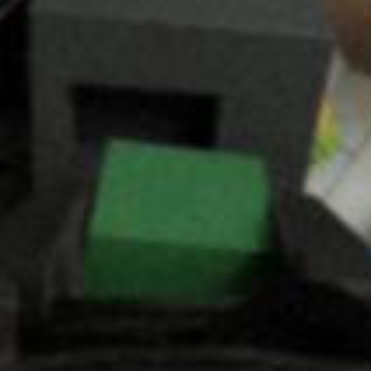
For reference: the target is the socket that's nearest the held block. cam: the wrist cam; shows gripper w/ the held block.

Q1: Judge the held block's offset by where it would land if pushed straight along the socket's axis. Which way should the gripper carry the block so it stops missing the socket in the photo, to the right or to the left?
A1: It should carry it to the left.
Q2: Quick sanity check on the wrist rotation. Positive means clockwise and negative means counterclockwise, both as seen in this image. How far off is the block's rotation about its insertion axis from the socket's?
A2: 3°
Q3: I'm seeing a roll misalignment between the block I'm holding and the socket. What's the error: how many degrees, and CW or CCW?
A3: 3° CW
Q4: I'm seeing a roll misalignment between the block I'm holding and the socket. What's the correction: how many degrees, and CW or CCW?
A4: 3° CCW
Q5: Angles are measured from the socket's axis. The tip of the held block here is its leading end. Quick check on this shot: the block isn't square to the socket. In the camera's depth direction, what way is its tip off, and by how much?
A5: Away from the camera, 5°
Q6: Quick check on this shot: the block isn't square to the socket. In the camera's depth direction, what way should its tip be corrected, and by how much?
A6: Toward the camera, 5°
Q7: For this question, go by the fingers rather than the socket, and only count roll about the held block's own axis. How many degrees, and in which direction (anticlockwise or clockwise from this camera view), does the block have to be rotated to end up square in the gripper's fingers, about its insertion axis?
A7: 7°, anticlockwise
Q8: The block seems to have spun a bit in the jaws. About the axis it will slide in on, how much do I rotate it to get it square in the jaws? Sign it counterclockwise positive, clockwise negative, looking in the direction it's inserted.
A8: 7°
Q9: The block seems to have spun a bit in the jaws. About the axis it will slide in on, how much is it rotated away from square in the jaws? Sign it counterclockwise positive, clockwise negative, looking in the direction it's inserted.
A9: -7°
